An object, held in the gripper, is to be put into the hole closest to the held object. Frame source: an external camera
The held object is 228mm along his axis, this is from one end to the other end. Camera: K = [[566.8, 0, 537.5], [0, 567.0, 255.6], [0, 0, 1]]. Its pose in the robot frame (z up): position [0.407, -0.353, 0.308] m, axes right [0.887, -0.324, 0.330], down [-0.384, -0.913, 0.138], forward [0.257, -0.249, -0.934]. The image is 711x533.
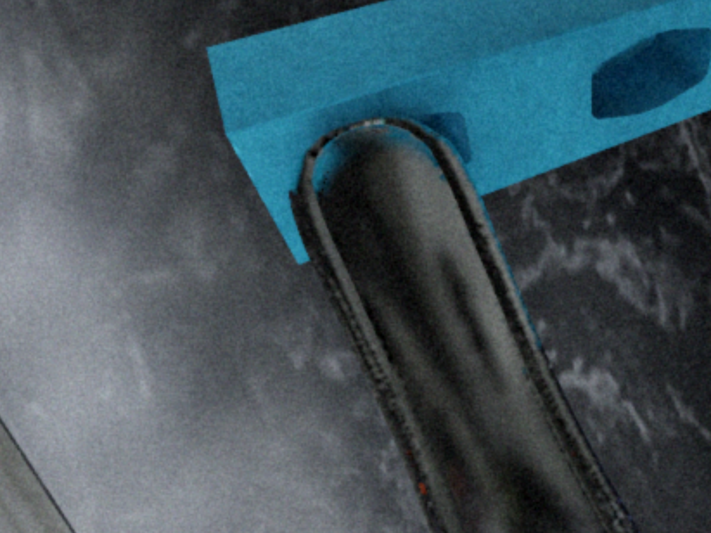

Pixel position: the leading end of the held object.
x=360, y=142
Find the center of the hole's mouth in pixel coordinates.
x=392, y=163
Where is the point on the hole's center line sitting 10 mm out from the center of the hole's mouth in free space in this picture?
x=412, y=199
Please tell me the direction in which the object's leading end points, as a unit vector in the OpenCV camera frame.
[-0.39, -0.49, 0.78]
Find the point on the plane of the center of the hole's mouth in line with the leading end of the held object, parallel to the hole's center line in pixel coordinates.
x=355, y=132
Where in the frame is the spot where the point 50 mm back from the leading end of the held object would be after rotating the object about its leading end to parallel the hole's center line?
x=503, y=423
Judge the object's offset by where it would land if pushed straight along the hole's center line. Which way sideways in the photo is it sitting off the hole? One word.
left
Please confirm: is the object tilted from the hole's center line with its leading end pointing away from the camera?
Yes
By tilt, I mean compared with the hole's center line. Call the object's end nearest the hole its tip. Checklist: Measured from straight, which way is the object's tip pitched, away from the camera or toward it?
The tip is pitched 12° away from the camera.
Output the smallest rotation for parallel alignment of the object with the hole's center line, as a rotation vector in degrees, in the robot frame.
[12, 2, 1]
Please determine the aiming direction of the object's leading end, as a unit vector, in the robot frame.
[0.04, 0.39, -0.92]
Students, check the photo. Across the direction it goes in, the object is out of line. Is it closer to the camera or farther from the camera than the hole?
Closer
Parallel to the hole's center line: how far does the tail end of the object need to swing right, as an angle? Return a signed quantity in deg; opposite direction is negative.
1
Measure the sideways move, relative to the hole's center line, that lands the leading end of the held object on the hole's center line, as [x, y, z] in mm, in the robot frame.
[3.7, -6.1, -4.2]
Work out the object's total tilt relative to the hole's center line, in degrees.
12 degrees
